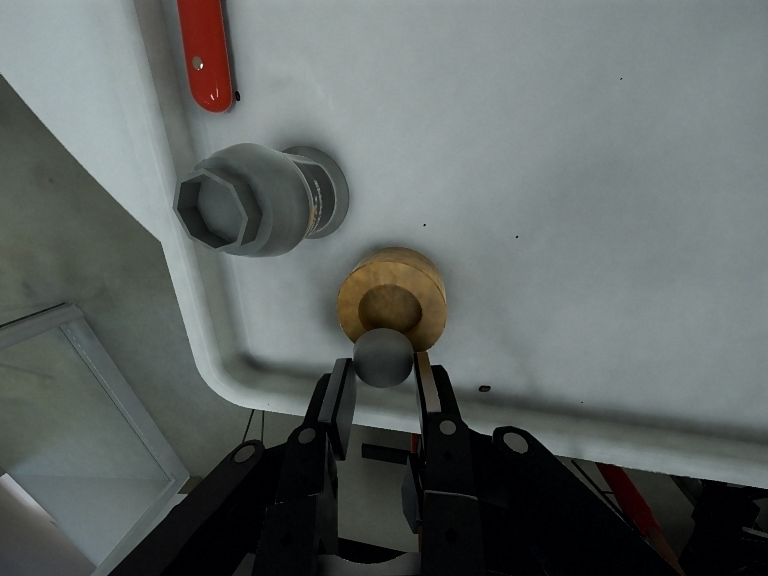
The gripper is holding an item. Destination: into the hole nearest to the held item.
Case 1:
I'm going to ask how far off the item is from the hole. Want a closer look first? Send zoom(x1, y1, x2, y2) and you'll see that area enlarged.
zoom(300, 270, 470, 440)
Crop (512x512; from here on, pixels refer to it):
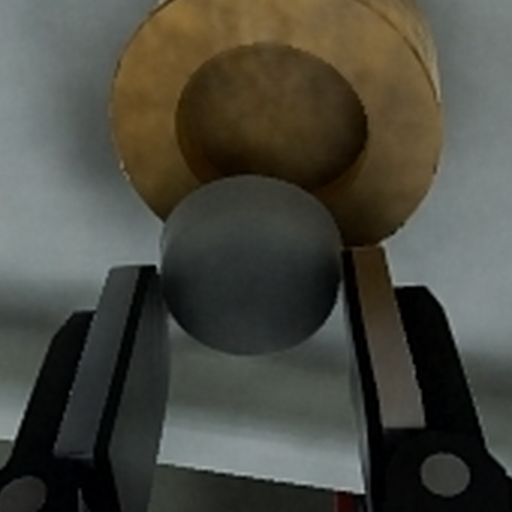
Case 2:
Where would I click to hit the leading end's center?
(251, 254)
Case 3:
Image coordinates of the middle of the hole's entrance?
(270, 133)
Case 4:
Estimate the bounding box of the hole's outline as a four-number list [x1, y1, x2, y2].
[175, 43, 368, 216]
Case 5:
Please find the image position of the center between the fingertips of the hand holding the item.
(252, 294)
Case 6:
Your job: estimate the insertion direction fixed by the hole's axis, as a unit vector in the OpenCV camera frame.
[0.17, -0.38, 0.91]
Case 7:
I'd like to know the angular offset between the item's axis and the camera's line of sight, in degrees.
37°
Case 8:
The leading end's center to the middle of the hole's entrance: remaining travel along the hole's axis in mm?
4.5 mm
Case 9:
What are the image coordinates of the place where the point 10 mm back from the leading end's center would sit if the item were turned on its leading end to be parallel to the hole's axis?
(240, 294)
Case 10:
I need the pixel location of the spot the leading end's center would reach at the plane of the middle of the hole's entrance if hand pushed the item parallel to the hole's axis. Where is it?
(255, 237)
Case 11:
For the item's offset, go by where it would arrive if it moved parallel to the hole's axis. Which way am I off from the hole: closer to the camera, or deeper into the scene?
Deeper into the scene.
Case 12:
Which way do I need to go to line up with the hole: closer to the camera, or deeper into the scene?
Closer to the camera.
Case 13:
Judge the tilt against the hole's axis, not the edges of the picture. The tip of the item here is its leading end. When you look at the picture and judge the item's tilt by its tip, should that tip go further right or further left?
The tip should go further right.
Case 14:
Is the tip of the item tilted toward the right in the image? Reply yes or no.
no
